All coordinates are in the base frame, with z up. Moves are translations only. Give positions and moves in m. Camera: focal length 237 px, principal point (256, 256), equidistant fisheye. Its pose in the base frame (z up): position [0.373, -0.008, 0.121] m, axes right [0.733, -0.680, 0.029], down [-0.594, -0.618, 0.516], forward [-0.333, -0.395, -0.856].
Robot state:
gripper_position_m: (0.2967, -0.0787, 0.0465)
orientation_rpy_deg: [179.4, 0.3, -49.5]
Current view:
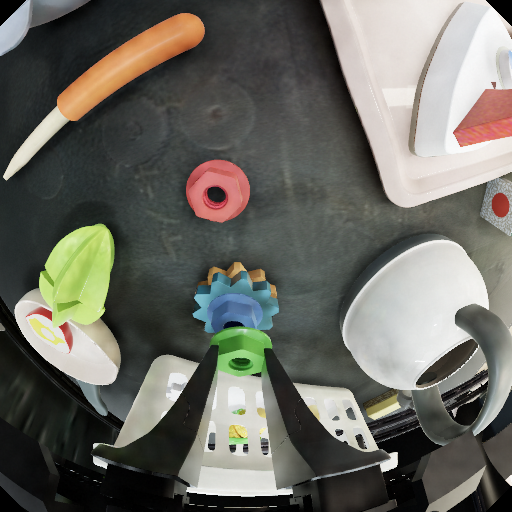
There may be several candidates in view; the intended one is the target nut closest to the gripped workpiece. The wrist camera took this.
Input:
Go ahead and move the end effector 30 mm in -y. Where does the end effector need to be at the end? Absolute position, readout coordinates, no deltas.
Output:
(0.2967, -0.1087, 0.0465)

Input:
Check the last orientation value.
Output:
[179.4, 0.3, -49.5]
